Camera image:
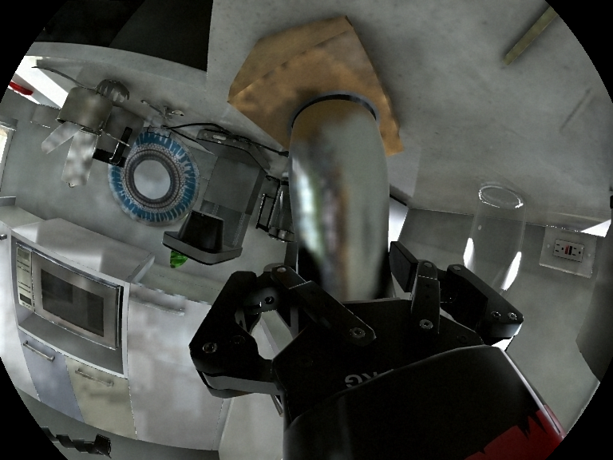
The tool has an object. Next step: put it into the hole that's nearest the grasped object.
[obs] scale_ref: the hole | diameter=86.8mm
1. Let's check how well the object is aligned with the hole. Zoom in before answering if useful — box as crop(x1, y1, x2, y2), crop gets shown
crop(130, 0, 500, 370)
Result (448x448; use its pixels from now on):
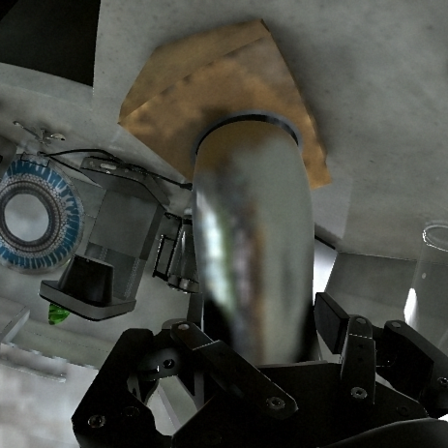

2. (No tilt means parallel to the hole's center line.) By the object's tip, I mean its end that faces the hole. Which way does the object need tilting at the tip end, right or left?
Left

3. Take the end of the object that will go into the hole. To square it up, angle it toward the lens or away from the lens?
Away from the lens

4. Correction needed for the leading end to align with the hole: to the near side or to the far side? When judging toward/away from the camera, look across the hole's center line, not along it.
far side

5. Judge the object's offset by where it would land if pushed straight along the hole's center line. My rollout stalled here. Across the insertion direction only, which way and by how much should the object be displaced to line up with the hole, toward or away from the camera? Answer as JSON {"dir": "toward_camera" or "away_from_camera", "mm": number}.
{"dir": "away_from_camera", "mm": 8.1}

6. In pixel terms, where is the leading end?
[248, 154]

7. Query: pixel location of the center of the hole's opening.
[247, 155]

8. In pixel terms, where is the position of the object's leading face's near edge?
[238, 120]

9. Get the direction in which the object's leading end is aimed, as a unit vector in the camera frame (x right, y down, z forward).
[0.00, -0.97, 0.25]

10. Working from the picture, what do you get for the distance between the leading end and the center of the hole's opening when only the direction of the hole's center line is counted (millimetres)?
6.7 mm

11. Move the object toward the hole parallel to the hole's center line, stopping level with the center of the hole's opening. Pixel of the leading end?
[246, 148]

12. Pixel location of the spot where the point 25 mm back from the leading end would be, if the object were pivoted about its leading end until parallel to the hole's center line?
[253, 177]

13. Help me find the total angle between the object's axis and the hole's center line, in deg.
8°
